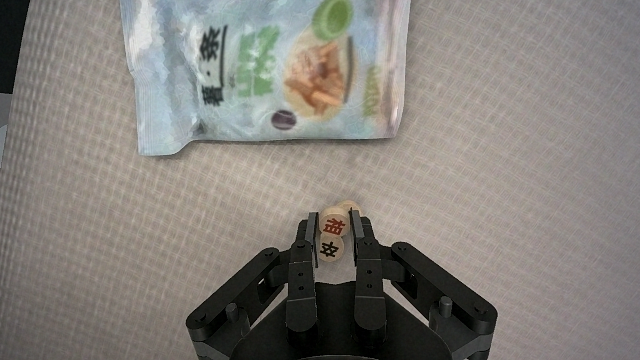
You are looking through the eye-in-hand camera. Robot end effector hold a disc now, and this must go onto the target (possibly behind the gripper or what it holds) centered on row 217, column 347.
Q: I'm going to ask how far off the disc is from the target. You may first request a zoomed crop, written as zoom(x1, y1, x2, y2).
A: zoom(290, 160, 390, 260)
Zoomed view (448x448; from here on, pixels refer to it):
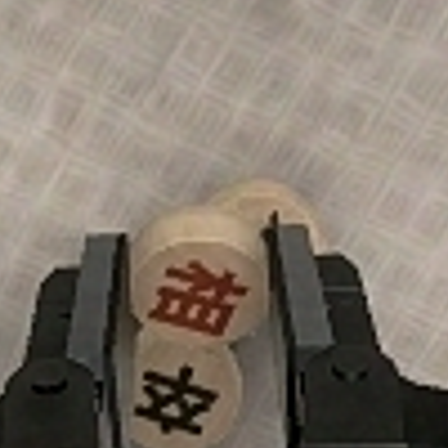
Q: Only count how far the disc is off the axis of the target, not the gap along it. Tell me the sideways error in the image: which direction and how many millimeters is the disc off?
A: Left, 10.4 mm
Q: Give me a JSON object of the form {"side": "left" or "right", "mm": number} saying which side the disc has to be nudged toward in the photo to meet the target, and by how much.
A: {"side": "right", "mm": 10.4}
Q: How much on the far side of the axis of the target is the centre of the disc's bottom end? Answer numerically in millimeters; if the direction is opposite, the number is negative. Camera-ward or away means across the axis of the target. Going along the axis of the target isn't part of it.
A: -4.9
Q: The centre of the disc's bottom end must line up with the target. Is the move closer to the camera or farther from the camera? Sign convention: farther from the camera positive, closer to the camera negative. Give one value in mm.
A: 4.9
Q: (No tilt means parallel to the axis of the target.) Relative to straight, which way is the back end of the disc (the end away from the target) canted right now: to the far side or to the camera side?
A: Far side
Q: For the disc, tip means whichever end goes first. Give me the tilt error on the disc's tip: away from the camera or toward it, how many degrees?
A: Toward the camera, 19°
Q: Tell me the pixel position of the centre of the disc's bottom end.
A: x=198, y=256
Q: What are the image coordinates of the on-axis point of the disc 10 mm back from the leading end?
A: x=199, y=294
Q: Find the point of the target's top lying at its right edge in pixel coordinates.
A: x=323, y=248
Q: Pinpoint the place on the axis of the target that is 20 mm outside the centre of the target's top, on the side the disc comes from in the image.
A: x=266, y=297
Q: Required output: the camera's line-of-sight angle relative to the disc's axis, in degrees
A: 38 degrees
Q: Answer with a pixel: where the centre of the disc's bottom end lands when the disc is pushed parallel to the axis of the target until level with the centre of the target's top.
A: x=197, y=237
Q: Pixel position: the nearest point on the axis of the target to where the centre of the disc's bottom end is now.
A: x=262, y=276
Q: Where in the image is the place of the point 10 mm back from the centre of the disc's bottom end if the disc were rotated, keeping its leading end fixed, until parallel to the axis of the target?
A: x=199, y=276
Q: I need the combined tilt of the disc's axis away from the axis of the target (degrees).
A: 19 degrees
